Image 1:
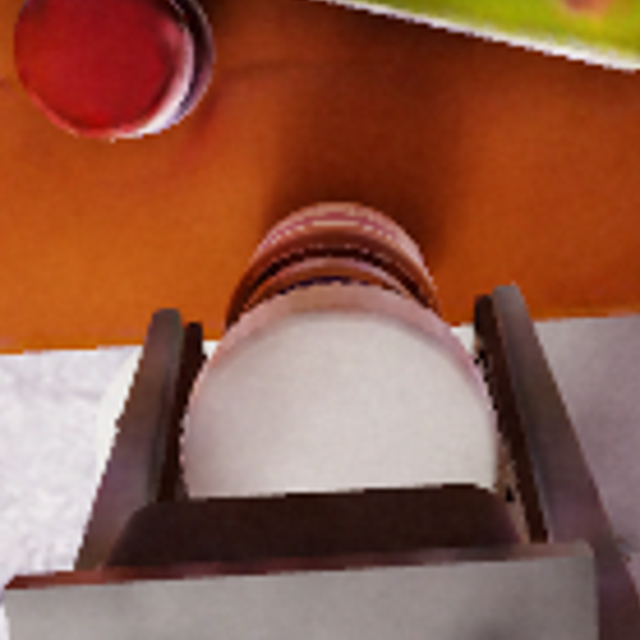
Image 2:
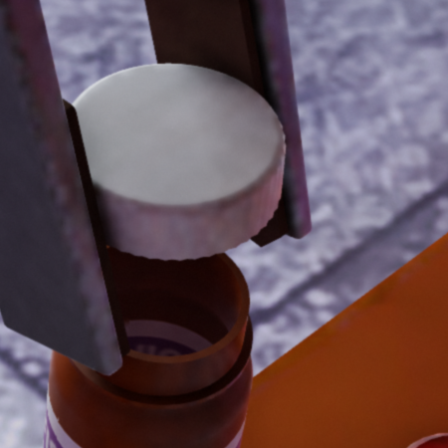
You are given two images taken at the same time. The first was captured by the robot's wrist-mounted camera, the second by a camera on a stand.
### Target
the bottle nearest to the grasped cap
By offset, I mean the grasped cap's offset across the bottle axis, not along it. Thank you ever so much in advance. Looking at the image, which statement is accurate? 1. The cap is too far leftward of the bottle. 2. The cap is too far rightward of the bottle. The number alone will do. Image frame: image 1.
2

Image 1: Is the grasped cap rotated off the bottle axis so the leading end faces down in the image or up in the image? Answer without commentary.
up

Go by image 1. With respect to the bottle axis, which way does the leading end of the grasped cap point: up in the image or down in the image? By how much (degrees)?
up, 5°

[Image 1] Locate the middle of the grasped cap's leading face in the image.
(340, 428)

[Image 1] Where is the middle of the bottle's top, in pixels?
(331, 369)

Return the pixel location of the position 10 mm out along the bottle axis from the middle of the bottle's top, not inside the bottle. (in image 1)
(329, 386)

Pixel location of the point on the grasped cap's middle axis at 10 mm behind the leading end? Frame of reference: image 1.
(339, 459)

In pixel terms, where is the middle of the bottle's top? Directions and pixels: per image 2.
(162, 294)

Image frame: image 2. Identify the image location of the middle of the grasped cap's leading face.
(170, 181)

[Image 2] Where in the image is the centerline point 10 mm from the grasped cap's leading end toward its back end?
(172, 136)

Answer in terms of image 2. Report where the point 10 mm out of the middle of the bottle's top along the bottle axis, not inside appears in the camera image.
(167, 256)

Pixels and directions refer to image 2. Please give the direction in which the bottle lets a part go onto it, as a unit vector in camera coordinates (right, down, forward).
[-0.09, 0.70, 0.71]

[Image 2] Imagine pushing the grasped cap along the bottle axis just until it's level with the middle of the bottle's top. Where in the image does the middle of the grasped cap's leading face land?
(154, 297)

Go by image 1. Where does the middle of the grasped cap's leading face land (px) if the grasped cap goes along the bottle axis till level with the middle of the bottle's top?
(342, 370)

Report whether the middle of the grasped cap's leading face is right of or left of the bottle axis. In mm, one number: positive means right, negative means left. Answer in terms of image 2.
-1
